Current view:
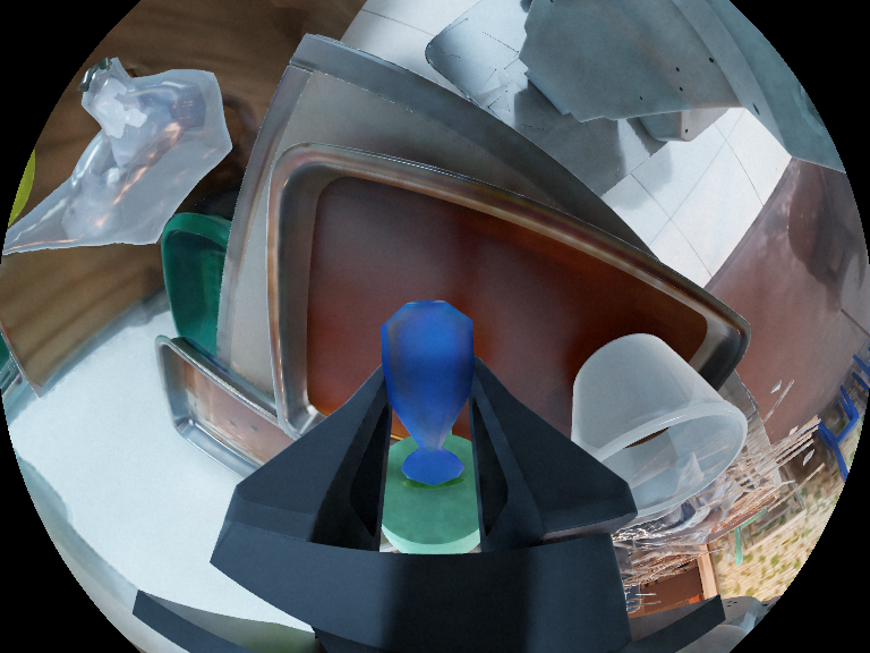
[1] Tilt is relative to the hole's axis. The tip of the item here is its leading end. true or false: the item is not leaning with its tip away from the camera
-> false

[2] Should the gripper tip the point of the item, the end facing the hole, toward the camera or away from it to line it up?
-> Toward the camera

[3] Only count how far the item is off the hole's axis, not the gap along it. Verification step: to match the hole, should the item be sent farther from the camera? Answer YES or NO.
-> YES

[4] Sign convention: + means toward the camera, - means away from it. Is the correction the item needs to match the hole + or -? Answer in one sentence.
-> The correction is -.
